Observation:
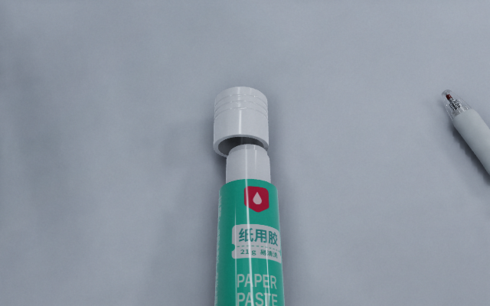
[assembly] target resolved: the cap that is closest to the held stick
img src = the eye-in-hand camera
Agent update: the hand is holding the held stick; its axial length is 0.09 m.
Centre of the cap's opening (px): [241, 147]
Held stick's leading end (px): [247, 154]
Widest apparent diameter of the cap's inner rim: 46 px
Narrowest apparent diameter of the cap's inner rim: 21 px
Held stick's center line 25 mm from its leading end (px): [248, 205]
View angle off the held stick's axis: 57°
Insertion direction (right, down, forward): [0.00, -0.90, 0.44]
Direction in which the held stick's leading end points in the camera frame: [-0.01, -0.84, 0.54]
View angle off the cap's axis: 63°
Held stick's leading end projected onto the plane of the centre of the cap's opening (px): [247, 149]
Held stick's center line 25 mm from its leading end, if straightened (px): [248, 207]

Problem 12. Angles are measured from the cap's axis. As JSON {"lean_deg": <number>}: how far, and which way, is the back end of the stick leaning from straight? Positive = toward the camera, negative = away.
{"lean_deg": 7}

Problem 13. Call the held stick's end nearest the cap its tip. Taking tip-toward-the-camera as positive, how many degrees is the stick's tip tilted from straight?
-7 degrees

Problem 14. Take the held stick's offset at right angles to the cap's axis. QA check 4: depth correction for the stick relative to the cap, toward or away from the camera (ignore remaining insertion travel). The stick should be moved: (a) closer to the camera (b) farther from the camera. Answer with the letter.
a

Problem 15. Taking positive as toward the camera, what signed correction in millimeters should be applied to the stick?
+1.9 mm
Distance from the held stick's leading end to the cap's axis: 3.7 mm
